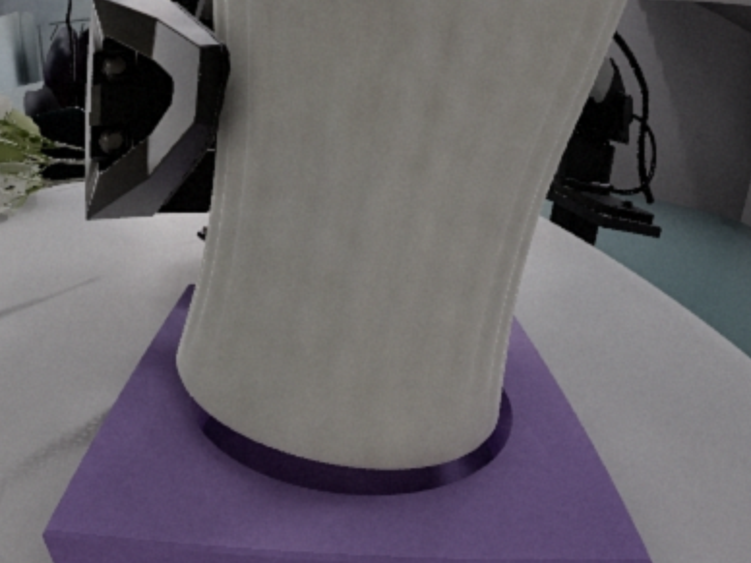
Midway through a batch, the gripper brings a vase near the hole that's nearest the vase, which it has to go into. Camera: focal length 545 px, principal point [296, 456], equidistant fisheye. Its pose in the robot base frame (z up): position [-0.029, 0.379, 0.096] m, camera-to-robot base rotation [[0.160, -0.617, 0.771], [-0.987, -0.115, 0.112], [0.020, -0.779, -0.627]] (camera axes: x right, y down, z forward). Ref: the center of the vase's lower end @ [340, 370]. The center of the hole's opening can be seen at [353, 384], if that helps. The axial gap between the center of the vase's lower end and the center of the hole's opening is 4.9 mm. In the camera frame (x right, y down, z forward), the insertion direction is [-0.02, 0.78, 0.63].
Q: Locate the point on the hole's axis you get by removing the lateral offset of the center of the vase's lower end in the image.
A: [354, 367]
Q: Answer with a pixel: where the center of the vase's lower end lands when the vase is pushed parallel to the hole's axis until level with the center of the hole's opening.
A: [339, 387]
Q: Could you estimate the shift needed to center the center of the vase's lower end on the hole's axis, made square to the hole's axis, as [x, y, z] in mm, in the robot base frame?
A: [2.2, -3.2, 0.0]
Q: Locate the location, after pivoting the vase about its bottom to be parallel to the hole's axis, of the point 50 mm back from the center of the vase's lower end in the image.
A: [354, 162]
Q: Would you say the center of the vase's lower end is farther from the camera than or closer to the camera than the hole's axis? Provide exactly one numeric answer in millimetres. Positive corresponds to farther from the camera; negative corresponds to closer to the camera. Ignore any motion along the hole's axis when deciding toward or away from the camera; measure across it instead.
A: -2.1
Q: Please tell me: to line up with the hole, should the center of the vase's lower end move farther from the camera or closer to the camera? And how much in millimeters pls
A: Farther, 2.1 mm
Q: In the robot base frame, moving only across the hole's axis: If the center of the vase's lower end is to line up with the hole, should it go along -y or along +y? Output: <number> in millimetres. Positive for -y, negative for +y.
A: +3.2
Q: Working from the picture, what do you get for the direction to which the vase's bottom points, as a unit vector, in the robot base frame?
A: [-0.06, 0.11, -0.99]
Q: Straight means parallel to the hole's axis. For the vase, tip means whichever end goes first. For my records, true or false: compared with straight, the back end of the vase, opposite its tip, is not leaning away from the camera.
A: False
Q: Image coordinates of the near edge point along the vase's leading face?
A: [331, 467]
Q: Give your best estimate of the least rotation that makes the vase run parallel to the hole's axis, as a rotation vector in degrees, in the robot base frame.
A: [-6, -3, 0]
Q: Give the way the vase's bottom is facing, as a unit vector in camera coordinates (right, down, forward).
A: [-0.14, 0.80, 0.59]
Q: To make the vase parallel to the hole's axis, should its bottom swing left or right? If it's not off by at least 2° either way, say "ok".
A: Right
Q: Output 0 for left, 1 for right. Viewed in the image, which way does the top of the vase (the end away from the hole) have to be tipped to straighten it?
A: 0
